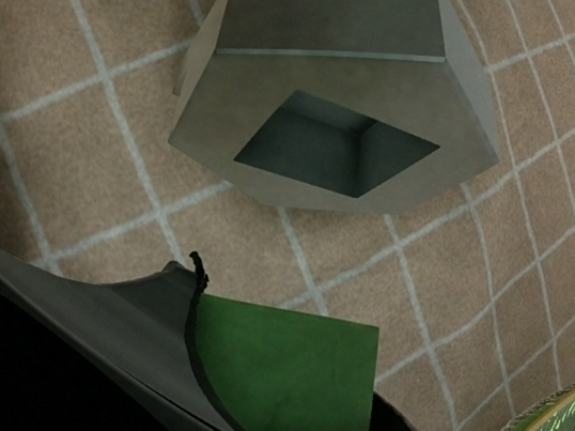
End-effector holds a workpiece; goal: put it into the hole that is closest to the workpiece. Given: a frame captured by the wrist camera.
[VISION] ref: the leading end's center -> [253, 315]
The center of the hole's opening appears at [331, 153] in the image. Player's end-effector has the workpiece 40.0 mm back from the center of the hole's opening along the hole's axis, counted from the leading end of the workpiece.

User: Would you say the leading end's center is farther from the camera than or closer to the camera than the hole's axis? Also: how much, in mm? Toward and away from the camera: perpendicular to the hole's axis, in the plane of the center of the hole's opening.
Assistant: closer, 6.6 mm

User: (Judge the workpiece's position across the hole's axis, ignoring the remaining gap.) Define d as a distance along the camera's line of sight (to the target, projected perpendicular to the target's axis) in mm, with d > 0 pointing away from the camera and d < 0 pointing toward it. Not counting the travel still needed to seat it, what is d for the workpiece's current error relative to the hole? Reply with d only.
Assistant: -6.6

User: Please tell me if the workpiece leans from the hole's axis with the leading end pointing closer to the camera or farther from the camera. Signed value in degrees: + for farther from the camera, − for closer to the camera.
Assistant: 0

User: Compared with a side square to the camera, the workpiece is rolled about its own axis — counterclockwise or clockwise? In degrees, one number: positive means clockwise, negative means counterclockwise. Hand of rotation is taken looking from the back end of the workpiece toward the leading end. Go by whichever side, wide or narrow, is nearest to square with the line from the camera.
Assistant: 20
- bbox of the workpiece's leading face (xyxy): [149, 282, 381, 335]
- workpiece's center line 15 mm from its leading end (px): [241, 393]
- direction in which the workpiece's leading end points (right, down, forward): [0.15, -0.89, 0.44]
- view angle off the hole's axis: 61°
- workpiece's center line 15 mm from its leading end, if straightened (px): [241, 393]
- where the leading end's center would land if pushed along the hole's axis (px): [280, 133]
